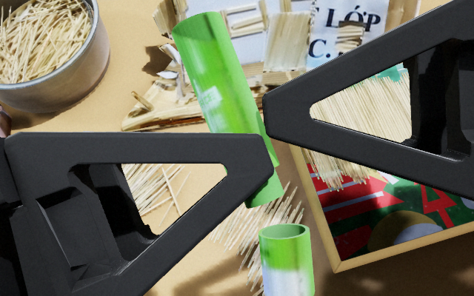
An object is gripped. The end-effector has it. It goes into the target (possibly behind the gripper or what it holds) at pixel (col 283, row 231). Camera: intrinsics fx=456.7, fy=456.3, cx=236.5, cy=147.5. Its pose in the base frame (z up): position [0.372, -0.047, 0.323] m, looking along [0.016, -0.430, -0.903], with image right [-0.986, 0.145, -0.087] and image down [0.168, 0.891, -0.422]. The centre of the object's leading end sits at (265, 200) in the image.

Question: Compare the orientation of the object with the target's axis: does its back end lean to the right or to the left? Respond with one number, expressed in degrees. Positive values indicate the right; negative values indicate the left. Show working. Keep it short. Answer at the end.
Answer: Leading end at (265, 200)
50 mm back along its center line: (214, 70)
If it were straight, that would be at (251, 59)
The difference has a component of 38.7 px to the left
At about 2.84 px/mm, that's 38.7 / 2.84 = 13.6 mm
Its back end leans asin(13.6 / 50) = 16° that way, so its leading end points to the right
Final answer: -16
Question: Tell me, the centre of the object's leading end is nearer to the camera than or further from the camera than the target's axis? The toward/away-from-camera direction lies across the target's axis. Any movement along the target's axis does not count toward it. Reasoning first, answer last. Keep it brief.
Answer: Leading end at (265, 200), target at (283, 231)
Gap along the axis ≈ 13.0 mm
Pushed straight in, it lands at (269, 235)
Its miss has a component of 3.2 px nearer to the camera
Scale that way ≈ 0.84 px/mm
Offset = 3.2 / 0.84 = 3.8 mm
Final answer: Nearer
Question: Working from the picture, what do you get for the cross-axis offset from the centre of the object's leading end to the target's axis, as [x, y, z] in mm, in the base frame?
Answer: [-5.6, -1.5, -3.1]
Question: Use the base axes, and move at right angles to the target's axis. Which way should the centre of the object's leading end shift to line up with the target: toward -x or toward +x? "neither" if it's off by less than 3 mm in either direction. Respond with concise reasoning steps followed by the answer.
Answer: Move to the right ≈ 5.4 mm, along [-1.00, 0.09, 0.02]
Move further from the camera ≈ 3.8 mm, along [-0.06, -0.53, -0.85]
x: 5.4 × -1.0 + 3.8 × -0.06 = -5.6 mm
Final answer: -x
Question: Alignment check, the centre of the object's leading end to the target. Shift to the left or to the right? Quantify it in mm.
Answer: 5.4 mm right
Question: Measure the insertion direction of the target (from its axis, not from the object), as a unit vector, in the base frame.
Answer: [0.06, 0.85, -0.53]
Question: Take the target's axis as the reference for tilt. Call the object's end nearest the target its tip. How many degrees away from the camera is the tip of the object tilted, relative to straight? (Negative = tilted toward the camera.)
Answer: -5°
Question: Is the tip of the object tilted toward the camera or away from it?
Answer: toward
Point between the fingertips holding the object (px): (267, 151)
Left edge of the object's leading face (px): (246, 207)
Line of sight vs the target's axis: 73°
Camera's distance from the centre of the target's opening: 17.2 cm
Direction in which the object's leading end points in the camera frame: [0.37, 0.93, 0.01]
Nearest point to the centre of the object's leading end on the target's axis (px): (280, 196)
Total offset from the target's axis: 6.6 mm
